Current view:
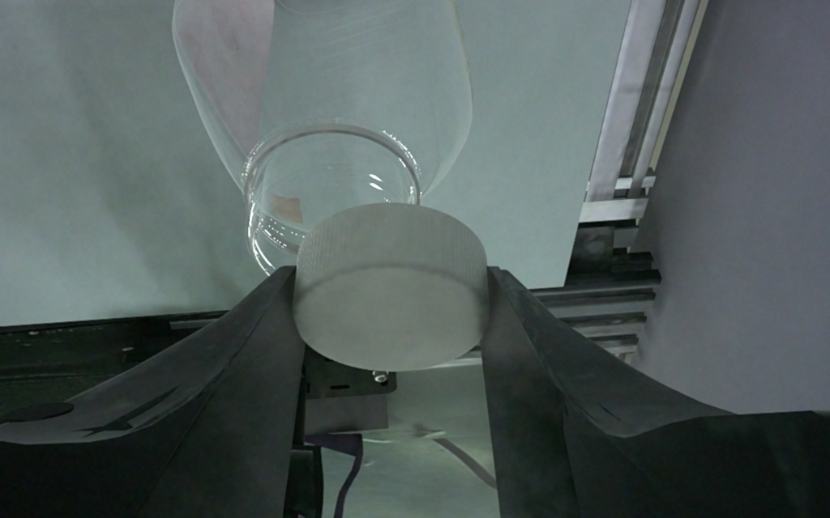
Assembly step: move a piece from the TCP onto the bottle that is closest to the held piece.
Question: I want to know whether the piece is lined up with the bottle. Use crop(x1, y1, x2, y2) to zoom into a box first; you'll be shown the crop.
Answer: crop(130, 0, 540, 410)
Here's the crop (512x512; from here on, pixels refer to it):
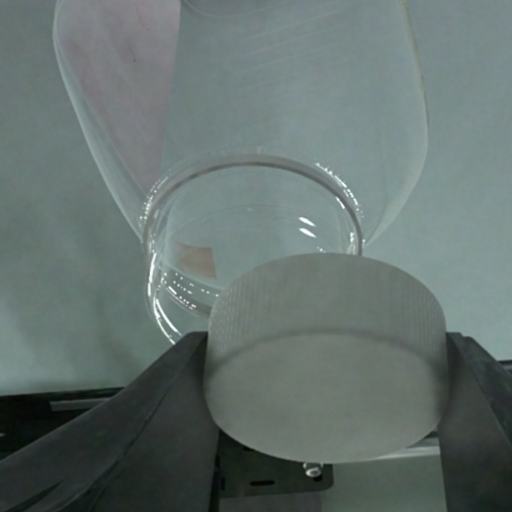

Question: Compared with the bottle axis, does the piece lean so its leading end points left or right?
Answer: Right

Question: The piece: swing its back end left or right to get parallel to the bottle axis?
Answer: Right

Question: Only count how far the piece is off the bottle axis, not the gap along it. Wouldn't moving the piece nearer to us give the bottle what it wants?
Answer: Yes

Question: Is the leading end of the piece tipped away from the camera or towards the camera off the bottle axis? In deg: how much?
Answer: Towards, 5 degrees

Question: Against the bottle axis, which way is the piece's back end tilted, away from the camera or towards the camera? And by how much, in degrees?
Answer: Away, 5 degrees
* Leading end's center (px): [328, 332]
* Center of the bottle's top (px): [254, 307]
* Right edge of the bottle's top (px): [356, 303]
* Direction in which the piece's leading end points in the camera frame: [0.00, -0.78, 0.62]
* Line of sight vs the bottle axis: 46 degrees
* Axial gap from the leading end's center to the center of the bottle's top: 4.8 mm
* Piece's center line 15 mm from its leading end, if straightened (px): [333, 397]
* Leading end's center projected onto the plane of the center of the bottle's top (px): [326, 313]
